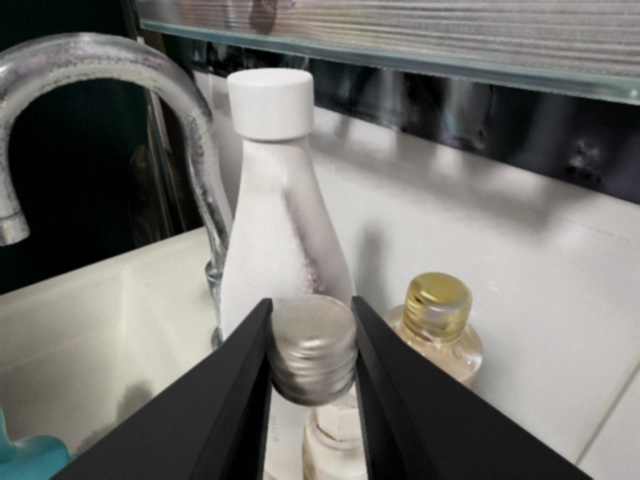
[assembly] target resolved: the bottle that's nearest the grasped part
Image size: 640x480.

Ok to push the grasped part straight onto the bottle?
Not yet. Shift the grasped part 10.4 mm right and 7.0 mm away from the camera. Then push it straight on.

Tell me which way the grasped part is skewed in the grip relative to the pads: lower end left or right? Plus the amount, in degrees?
Left, 2°

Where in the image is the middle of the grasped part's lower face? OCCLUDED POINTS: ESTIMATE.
(312, 368)

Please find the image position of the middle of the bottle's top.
(344, 387)

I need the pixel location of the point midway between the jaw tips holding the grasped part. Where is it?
(312, 311)

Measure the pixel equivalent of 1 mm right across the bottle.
2.9

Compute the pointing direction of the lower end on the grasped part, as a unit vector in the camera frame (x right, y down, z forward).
[-0.02, 0.85, 0.53]

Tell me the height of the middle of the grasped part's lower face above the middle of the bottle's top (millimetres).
18.7 mm

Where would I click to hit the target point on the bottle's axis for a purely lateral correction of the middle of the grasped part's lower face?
(346, 350)

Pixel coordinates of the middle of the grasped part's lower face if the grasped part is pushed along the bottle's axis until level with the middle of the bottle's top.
(313, 404)
